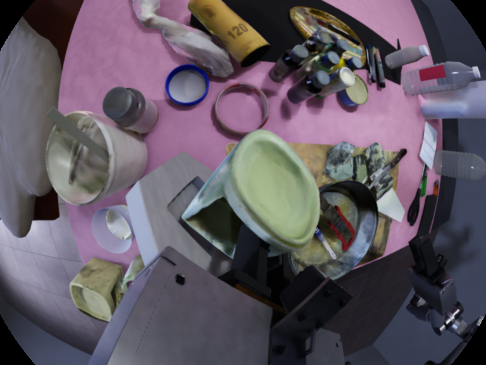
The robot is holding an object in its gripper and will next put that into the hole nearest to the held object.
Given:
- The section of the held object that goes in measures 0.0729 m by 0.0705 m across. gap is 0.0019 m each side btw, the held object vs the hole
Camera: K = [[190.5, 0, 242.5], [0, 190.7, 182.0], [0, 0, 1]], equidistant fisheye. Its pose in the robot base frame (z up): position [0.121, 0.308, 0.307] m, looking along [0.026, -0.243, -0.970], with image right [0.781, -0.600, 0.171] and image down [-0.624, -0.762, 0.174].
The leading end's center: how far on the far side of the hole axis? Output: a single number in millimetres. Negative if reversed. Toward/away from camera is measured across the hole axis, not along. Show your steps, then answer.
Leading end at (223, 214), hole at (204, 213)
Gap along the axis ≈ 30.5 mm
Pushed straight in, it lands at (204, 223)
Its miss has a component of 4.6 px closer to the camera
Scale that way ≈ 0.6 px/mm
Offset = 4.6 / 0.6 = 7.7 mm
Answer: -7.7
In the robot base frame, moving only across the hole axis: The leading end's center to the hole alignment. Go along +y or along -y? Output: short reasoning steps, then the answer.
Move down in the image ≈ -10.9 mm, along [-0.19, -0.93, 0.31]
Move farther from the camera ≈ 7.6 mm, along [0.49, -0.36, -0.80]
y: -10.9 × -0.93 + 7.6 × -0.36 = 7.4 mm
Answer: +y
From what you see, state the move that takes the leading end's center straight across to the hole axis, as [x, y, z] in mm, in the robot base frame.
[5.8, 7.5, -9.4]
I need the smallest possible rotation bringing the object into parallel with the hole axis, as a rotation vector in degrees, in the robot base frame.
[3, 16, -6]
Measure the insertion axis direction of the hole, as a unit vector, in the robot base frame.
[-0.85, 0.00, -0.52]
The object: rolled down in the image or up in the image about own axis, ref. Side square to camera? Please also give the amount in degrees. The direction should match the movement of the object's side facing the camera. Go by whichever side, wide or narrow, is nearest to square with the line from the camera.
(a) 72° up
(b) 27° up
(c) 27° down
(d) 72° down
c
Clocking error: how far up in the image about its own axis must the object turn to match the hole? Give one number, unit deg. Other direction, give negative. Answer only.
5
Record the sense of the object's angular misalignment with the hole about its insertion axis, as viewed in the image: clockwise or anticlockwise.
anticlockwise
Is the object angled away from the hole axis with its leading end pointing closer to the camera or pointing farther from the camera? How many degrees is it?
17° farther
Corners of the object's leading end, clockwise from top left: (214, 172), (257, 212), (233, 260), (178, 217)
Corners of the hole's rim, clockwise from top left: (164, 205), (198, 174), (234, 218), (212, 258)
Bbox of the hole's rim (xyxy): [164, 174, 234, 258]
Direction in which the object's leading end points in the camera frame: [-0.58, 0.37, 0.72]
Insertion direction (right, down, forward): [-0.76, 0.44, 0.49]
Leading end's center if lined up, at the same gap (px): (222, 203)
